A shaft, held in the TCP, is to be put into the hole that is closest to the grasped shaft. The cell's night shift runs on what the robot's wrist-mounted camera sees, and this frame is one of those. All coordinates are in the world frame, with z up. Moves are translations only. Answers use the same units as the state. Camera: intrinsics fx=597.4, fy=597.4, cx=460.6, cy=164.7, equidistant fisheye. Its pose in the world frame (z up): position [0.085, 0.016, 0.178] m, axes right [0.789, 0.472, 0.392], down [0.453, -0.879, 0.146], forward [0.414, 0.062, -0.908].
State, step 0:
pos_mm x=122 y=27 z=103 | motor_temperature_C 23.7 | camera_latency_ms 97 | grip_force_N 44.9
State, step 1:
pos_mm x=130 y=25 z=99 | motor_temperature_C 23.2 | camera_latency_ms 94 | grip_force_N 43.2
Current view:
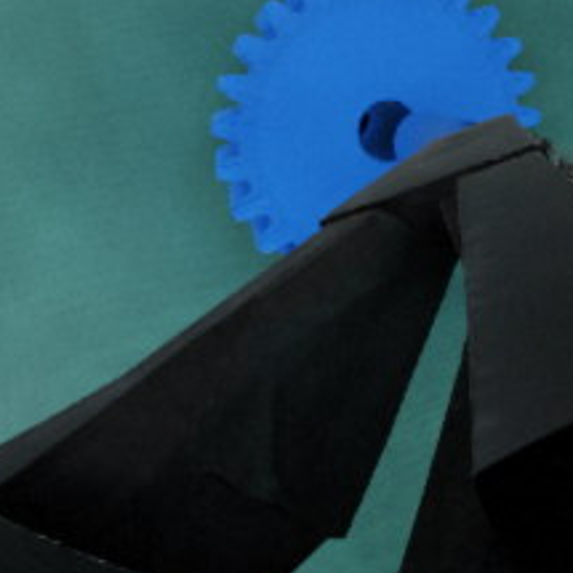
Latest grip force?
43.2 N

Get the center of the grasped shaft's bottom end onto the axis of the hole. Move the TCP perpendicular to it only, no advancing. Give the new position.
x=130 y=25 z=99
